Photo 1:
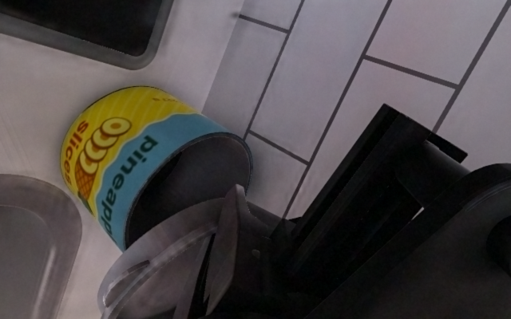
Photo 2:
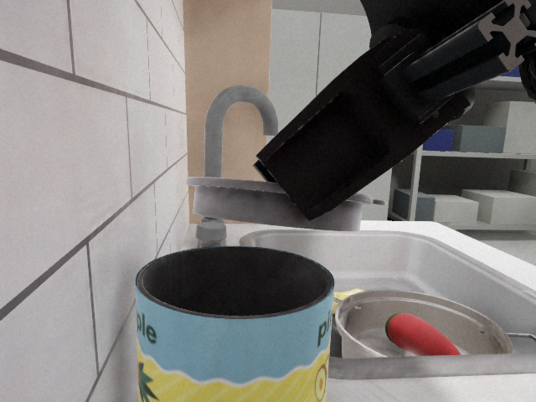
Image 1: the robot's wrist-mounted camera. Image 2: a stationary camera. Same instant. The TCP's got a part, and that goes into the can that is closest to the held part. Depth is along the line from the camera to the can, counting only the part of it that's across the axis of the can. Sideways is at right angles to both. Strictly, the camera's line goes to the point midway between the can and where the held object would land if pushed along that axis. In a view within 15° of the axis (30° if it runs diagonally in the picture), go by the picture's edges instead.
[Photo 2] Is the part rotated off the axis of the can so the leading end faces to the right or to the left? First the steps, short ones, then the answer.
Leading end at [276, 221]
10 mm back along its center line: [279, 193]
If it were straight, that would be at [277, 193]
The difference has a component of 1.9 px to the right
At about 2.79 px/mm, that's 1.9 / 2.79 = 0.7 mm
Its tail end leans asin(0.7 / 10) = 4° that way, so its leading end points to the left
So: Left
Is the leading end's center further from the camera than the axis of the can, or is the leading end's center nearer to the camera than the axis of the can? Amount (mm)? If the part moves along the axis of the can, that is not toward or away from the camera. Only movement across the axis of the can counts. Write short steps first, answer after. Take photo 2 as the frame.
Photo 2: leading end at [276, 221], can at [237, 273]
Photo 1: leading end at [185, 260], can at [197, 204]
Let g be the gap along the axis, d the offset away from photo 2's camera, and s the offset to the right in photo 2
s ≈ 12.8 mm
In photo 2 it looks 18.7 mm out along the axis: 0.94 g + 0.35 d - 0.02 s = 18.7
In photo 1 it looks 17.3 mm across the axis (down is positive): 0.91 d + 0.42 s = 17.3
Solving: g = 15.3 mm, d = 13.1 mm
So: 13.1 mm further
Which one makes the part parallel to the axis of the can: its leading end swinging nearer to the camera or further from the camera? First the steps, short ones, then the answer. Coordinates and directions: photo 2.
If it were straight, the part would be seen about 77° from end-on
It's seen about 87° from end-on
Its tail end leans 87 - 77 = 10° further from the camera, so its leading end points nearer to the camera
So: Further
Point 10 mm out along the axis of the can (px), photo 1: [214, 218]
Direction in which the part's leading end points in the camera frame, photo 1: [-0.60, -0.61, 0.52]
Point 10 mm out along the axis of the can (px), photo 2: [237, 244]
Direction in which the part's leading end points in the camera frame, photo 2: [-0.11, 0.99, 0.00]
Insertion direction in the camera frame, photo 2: [-0.04, 0.98, 0.18]
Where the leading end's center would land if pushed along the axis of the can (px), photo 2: [274, 262]
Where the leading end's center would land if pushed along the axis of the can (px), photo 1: [160, 235]
